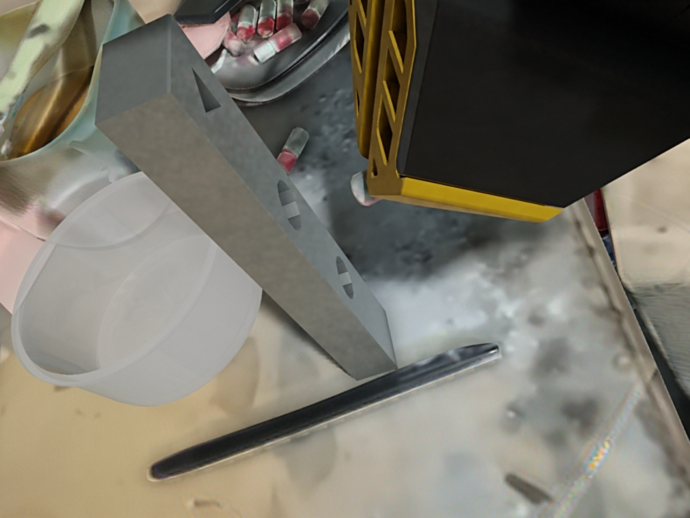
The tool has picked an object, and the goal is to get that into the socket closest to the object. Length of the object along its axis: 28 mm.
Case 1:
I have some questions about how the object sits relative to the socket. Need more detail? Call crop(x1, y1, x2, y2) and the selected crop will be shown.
crop(250, 130, 390, 270)
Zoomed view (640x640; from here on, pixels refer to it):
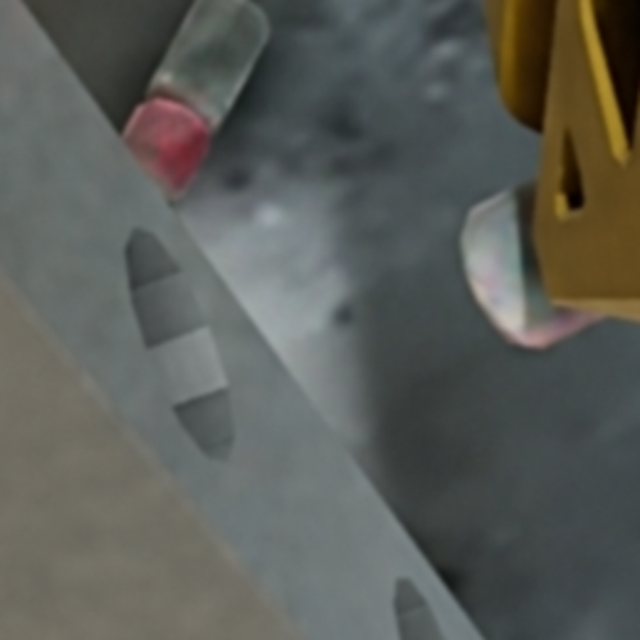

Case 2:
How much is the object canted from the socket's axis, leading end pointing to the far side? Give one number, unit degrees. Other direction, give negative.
8

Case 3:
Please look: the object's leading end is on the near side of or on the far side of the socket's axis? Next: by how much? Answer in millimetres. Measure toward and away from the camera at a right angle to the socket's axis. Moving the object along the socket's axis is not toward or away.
Near side, 5.6 mm

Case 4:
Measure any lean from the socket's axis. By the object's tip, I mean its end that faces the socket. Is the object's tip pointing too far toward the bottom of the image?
Yes

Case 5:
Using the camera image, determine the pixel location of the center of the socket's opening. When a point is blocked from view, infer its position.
[181, 345]

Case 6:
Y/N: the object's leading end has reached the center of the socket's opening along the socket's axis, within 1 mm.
No

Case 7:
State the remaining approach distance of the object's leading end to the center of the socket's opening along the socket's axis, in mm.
18.8 mm

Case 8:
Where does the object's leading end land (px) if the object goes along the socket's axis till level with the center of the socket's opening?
[174, 404]
